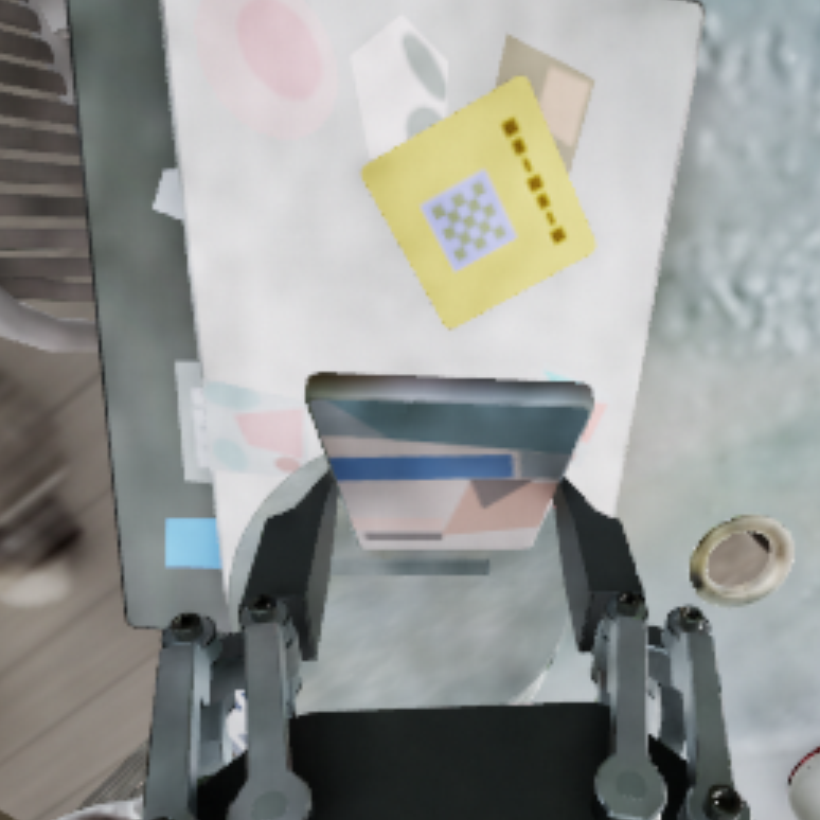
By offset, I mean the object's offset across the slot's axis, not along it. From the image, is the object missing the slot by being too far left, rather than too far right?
No
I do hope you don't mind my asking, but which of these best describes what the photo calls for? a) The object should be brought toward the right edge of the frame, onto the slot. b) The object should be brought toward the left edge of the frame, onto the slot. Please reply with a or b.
b
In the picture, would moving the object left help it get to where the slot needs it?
Yes
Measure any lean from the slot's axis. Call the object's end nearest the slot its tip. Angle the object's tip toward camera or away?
toward
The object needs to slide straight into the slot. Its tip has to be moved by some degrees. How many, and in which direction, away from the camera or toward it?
10 degrees, toward the camera.
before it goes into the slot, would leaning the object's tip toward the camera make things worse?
no
